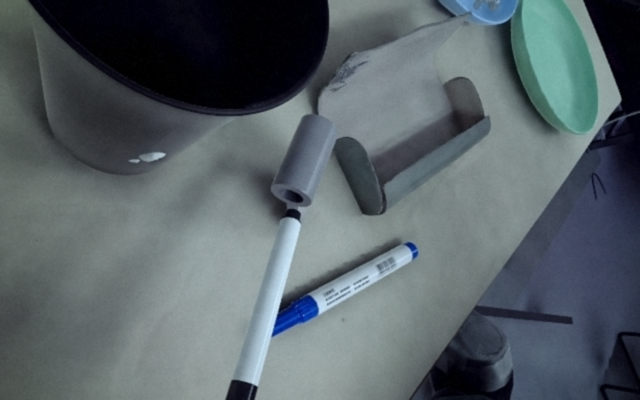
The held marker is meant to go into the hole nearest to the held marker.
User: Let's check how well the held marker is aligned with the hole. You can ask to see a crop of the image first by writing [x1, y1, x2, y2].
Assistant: [240, 180, 340, 280]
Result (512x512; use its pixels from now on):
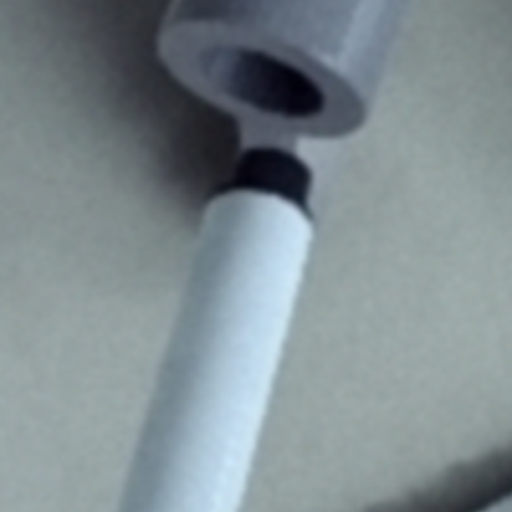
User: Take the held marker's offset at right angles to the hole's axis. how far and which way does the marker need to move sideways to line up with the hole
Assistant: 3.9 mm left
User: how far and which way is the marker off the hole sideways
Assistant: 3.9 mm right
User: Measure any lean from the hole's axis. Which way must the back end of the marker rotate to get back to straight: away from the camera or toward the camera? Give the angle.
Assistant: Away from the camera, 10°
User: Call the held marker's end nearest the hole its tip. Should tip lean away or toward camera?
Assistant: toward
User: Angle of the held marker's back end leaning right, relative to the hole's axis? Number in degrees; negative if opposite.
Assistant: 5
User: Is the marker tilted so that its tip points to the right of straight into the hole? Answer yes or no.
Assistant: no
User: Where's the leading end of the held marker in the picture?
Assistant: (274, 168)
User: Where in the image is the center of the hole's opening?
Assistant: (261, 81)
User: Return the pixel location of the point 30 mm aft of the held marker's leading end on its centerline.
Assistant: (184, 481)
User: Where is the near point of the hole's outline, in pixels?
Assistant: (271, 55)
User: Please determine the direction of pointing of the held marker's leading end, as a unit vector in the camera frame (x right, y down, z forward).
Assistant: [0.20, -0.80, 0.56]
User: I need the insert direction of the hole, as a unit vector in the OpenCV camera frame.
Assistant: [0.32, -0.85, 0.41]
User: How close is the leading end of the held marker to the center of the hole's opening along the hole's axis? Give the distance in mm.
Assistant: 7.5 mm
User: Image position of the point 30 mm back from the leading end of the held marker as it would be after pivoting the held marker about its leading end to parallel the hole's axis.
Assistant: (146, 489)
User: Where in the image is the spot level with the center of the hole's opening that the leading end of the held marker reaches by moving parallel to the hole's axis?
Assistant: (303, 95)
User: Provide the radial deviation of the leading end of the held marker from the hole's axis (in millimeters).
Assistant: 4.0 mm
